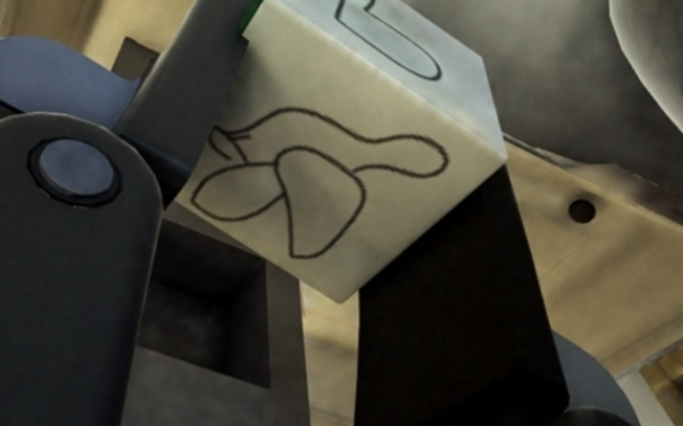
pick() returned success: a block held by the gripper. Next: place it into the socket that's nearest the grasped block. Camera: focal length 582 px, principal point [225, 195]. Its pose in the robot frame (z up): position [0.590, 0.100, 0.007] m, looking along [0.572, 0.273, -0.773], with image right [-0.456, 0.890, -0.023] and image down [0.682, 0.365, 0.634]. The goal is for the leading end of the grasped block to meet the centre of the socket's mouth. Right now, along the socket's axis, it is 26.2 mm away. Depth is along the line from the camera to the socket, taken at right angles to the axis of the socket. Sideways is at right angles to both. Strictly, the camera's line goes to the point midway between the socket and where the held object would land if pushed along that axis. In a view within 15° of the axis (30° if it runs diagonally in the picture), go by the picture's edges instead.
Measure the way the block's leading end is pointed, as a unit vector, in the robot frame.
[1.00, -0.02, -0.05]

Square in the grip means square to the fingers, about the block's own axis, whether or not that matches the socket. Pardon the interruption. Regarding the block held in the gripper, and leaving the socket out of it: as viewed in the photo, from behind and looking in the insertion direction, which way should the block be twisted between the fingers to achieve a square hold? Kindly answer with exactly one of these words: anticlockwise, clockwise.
anticlockwise

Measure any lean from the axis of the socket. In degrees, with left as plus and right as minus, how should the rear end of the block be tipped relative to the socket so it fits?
+2.4°

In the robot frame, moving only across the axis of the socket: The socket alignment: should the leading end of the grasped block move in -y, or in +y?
-y

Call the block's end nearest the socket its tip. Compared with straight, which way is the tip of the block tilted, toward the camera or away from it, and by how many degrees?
Away from the camera, 2.0°

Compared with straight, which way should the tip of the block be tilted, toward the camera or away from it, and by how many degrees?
Toward the camera, 2.0°

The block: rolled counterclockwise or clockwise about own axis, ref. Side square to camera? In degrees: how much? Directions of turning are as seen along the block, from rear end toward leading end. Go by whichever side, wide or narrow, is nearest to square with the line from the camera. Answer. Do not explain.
Counterclockwise, 9.7 degrees

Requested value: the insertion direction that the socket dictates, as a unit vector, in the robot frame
[1.00, 0.00, 0.00]

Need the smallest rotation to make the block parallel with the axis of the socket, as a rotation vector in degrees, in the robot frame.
[0, -3, 1]

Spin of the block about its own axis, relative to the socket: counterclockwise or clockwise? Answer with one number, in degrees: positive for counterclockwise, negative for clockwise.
-13.5

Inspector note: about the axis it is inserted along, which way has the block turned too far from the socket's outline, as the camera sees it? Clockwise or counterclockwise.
clockwise

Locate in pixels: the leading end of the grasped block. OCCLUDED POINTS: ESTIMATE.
[265, 187]

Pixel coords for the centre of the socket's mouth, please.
[188, 287]

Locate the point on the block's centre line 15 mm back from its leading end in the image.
[321, 115]

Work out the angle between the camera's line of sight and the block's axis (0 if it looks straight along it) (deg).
56.0 degrees

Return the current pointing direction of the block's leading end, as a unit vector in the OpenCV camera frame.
[-0.48, 0.64, 0.60]

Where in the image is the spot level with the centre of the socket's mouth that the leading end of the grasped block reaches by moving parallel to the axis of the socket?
[191, 288]
